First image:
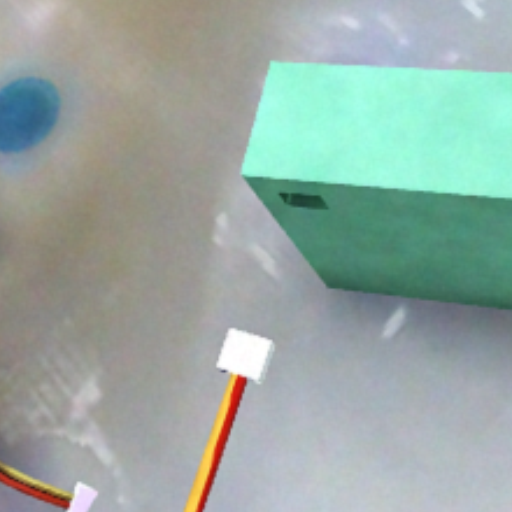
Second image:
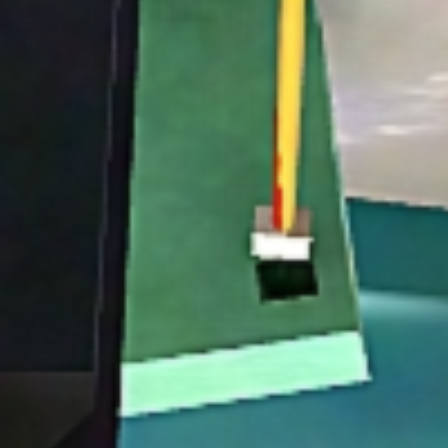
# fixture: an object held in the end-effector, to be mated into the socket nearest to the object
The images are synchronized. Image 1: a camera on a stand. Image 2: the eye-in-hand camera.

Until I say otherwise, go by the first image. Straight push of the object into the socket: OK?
Not yet. Swing the object's back end 6 degrees right, pivoting on its leading end. Roll it 10 degrees counterclockwise, as seen from its back end. Move the object 2 mm right and 3 mm farther from the camera. Then push it straight in.
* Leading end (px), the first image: (253, 336)
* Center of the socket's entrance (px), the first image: (303, 201)
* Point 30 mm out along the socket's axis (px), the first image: (251, 424)
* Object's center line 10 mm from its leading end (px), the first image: (224, 414)
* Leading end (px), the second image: (282, 241)
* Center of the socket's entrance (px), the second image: (286, 277)
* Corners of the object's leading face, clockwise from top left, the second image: (255, 222), (310, 225), (308, 259), (253, 256)
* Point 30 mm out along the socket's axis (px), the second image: (256, 177)
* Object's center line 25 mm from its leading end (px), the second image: (284, 153)
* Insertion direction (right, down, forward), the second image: [0.10, 0.52, 0.85]
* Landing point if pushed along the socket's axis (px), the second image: (300, 303)
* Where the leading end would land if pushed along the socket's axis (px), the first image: (289, 190)
